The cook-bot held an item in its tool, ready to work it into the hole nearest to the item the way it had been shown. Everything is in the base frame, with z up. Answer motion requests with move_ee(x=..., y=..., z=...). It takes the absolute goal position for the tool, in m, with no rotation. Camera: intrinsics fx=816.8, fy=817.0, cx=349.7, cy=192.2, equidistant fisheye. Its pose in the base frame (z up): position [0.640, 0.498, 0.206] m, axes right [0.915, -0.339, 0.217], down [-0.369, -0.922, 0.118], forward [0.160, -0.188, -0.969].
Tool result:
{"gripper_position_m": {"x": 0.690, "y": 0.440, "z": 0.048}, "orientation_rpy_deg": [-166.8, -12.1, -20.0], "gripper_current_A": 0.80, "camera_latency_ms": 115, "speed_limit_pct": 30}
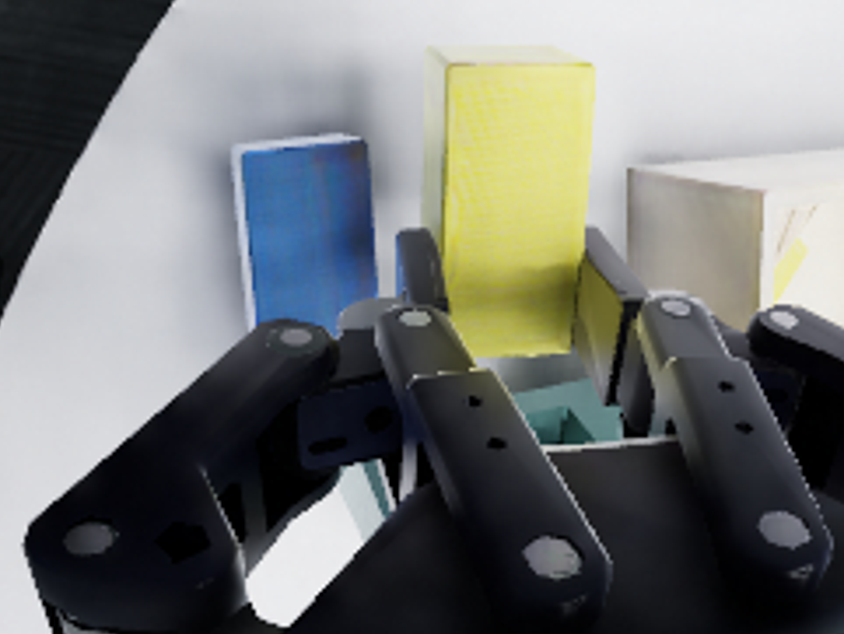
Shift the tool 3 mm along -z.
move_ee(x=0.690, y=0.440, z=0.045)
